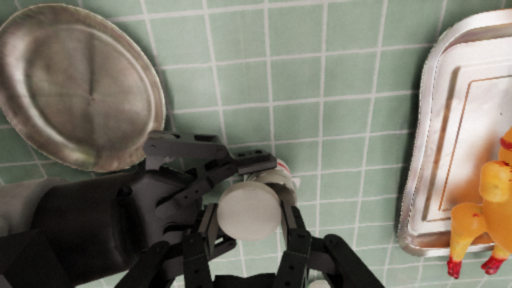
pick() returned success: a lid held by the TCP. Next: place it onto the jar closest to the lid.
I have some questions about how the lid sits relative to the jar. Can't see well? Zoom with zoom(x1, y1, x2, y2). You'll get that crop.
zoom(180, 108, 360, 288)
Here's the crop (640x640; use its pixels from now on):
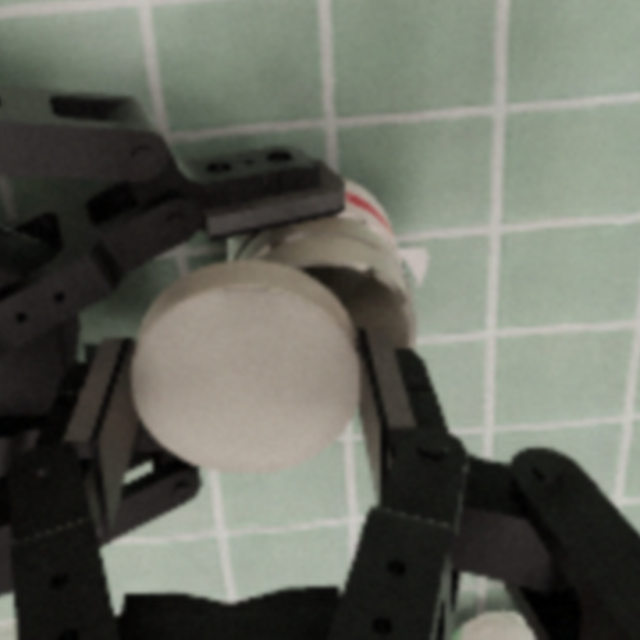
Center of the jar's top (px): (323, 339)
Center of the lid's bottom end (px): (247, 354)
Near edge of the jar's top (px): (320, 257)
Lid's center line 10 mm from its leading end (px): (246, 382)
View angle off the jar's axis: 39°
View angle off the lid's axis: 38°
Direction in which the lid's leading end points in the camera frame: [-0.01, -0.36, 0.93]
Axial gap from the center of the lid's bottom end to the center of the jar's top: 2 mm
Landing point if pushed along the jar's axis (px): (247, 349)
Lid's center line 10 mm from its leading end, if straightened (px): (247, 383)
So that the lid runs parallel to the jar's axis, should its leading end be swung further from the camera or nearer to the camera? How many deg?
Nearer, 1°
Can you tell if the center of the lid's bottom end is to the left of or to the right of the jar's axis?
Left
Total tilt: 2°
